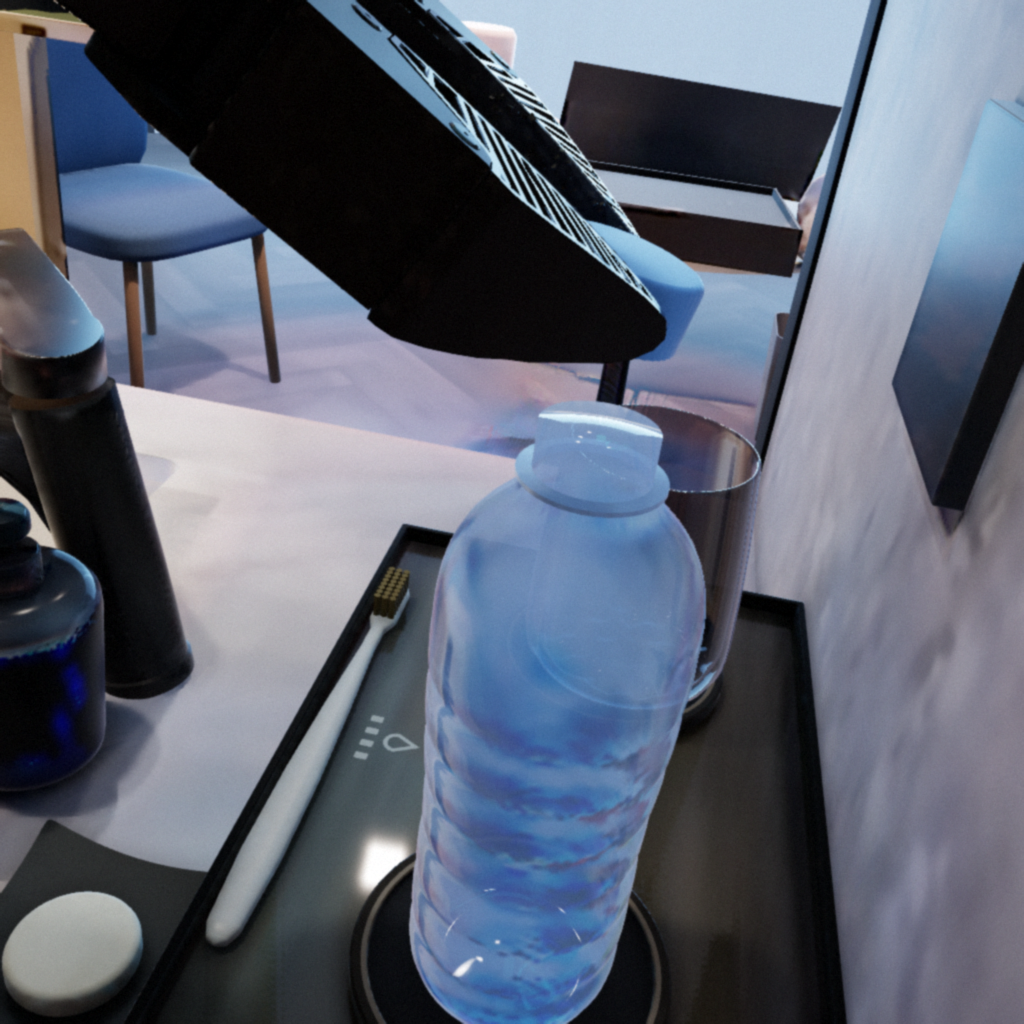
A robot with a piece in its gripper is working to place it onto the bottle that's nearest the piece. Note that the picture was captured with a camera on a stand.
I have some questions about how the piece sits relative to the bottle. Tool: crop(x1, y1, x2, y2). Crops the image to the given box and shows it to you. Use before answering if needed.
crop(410, 230, 710, 530)
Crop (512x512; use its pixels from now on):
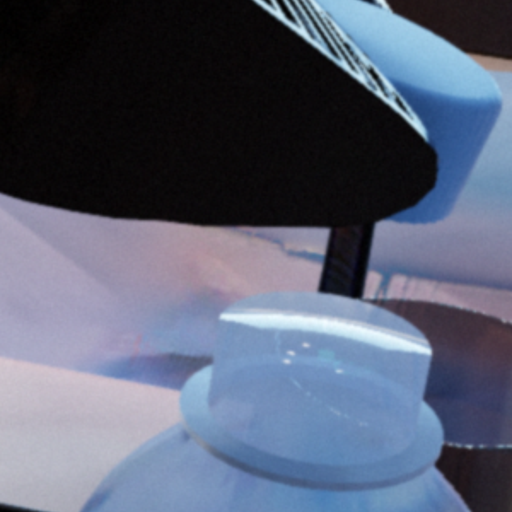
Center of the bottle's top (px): (325, 336)
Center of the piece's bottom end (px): (326, 155)
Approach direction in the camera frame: [-0.11, 0.86, 0.50]
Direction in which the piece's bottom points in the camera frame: [-0.35, 0.81, 0.48]
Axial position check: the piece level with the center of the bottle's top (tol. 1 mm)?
No
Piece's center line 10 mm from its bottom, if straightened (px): (341, 66)
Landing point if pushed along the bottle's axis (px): (295, 339)
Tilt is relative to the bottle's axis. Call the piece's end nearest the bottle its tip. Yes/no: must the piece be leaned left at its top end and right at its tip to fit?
yes
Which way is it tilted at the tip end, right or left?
left
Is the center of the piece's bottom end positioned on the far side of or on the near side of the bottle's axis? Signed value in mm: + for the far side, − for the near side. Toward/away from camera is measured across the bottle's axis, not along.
-2
